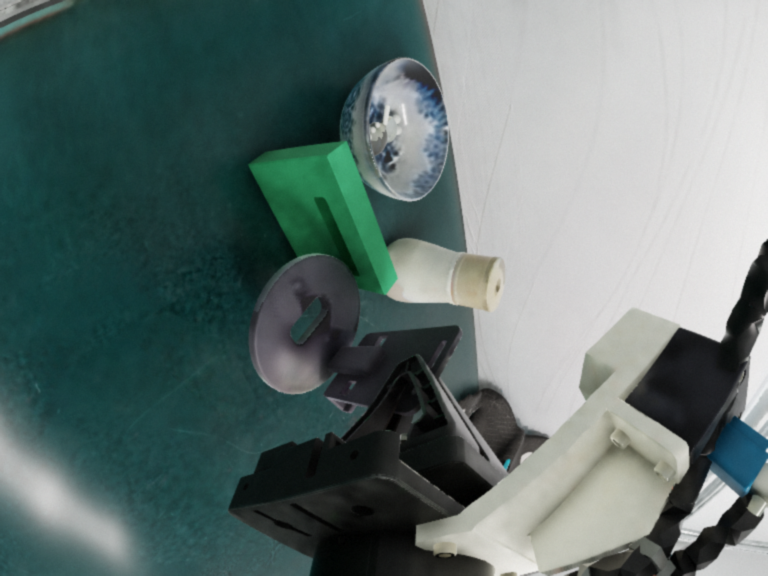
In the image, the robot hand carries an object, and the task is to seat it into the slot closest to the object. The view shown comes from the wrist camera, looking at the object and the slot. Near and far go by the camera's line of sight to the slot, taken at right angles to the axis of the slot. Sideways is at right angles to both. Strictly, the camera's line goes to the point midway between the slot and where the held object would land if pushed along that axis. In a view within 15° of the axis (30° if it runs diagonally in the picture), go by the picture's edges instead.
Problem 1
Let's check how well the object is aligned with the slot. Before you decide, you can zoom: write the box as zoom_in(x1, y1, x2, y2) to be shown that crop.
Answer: zoom_in(200, 160, 480, 440)
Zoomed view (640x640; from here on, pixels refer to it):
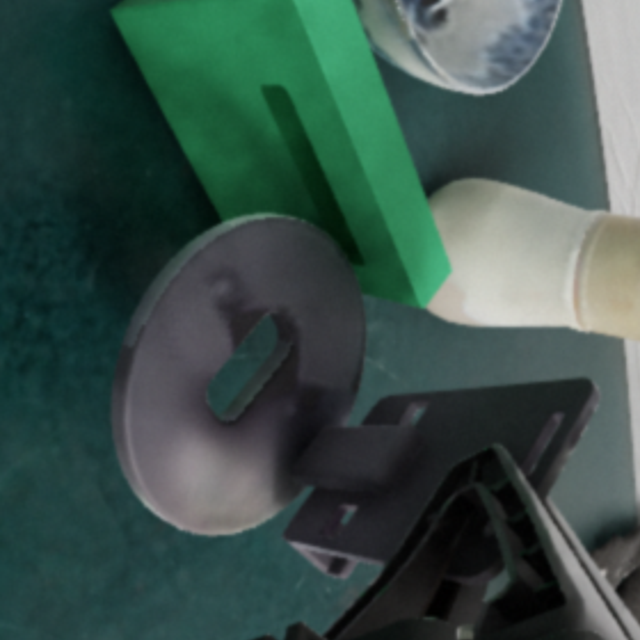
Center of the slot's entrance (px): (315, 181)
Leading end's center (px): (346, 266)
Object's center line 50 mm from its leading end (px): (240, 396)
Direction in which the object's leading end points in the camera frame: [0.51, -0.69, 0.51]
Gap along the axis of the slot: 3.9 mm
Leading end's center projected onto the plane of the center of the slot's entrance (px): (354, 257)
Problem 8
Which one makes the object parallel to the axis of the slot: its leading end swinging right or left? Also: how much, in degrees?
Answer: 0°
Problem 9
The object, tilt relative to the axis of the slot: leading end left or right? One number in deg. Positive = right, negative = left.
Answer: 0
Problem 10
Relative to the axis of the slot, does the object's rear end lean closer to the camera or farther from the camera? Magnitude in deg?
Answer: Farther, 1°
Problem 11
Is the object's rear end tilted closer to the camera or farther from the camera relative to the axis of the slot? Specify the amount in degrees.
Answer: Farther, 1°
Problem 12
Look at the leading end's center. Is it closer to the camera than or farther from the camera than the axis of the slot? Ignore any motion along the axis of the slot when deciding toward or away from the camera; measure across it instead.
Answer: Farther
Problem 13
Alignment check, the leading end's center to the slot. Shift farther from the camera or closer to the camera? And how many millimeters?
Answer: Closer, 16.6 mm
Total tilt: 1°
